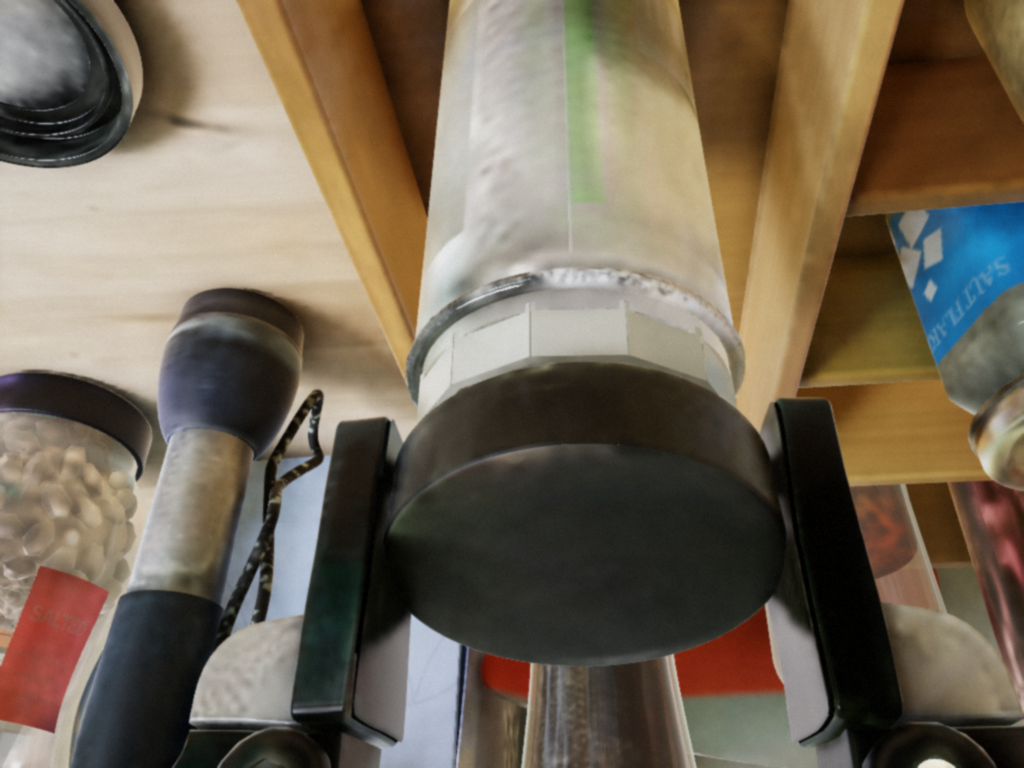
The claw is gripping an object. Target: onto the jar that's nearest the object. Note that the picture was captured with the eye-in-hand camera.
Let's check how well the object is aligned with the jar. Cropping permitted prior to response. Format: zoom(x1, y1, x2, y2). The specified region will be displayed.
zoom(380, 100, 920, 640)
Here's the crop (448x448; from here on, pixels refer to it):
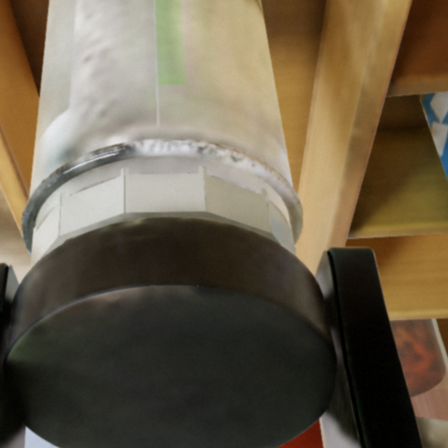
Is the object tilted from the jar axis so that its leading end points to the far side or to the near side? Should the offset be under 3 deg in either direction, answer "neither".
Far side
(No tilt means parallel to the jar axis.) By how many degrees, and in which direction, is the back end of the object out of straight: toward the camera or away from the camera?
11°, toward the camera
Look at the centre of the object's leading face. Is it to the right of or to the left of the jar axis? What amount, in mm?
0 mm
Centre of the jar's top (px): (162, 287)
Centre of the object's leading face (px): (165, 328)
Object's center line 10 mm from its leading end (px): (168, 382)
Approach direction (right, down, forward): [0.01, -0.83, 0.56]
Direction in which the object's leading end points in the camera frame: [0.02, -0.71, 0.71]
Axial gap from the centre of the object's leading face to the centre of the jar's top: 7 mm
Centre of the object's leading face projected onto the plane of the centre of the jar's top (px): (164, 289)
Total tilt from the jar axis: 11 deg
